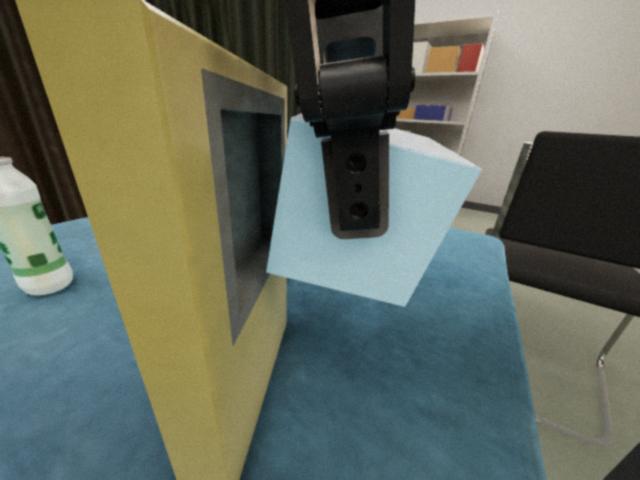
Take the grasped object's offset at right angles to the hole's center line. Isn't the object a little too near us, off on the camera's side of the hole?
No
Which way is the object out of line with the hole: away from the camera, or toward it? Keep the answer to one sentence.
It is out of line away from the camera.
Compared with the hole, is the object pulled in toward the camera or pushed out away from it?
Pushed out
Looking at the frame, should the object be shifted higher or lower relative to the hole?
Lower
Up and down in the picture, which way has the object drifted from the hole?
Up
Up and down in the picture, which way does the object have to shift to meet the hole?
Down
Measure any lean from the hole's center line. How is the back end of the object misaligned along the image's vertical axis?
Tilted down
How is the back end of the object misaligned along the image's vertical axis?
Tilted down
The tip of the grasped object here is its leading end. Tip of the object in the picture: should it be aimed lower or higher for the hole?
lower
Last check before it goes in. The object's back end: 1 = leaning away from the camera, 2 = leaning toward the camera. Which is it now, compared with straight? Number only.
1
